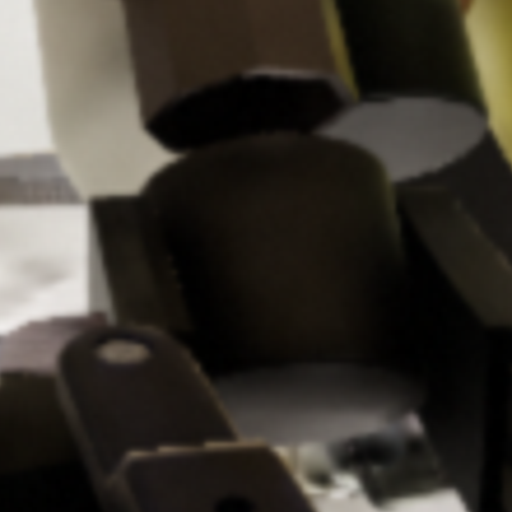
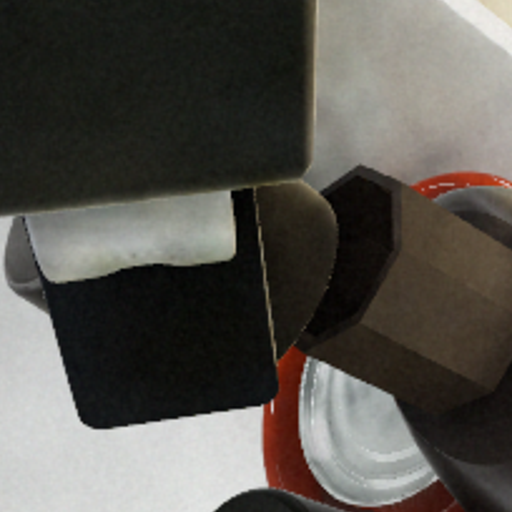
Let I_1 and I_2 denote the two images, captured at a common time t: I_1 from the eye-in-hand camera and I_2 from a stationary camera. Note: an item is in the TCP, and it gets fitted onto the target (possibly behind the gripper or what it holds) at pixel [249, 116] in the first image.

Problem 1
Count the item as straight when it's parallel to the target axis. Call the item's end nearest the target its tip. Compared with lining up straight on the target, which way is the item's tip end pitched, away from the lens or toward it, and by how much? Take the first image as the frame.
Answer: Away from the lens, 7°

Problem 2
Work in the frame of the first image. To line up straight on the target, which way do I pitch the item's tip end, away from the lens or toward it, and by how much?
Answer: Toward the lens, 7°

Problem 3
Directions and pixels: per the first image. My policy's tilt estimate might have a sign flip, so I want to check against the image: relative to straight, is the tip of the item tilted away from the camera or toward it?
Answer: The tip is tilted away from the camera.

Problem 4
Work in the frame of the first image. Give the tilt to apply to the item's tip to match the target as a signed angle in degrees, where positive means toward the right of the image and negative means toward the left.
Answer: -3°

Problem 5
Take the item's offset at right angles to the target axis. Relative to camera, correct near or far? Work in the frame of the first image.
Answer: Near

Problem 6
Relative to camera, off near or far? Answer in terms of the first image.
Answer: Far
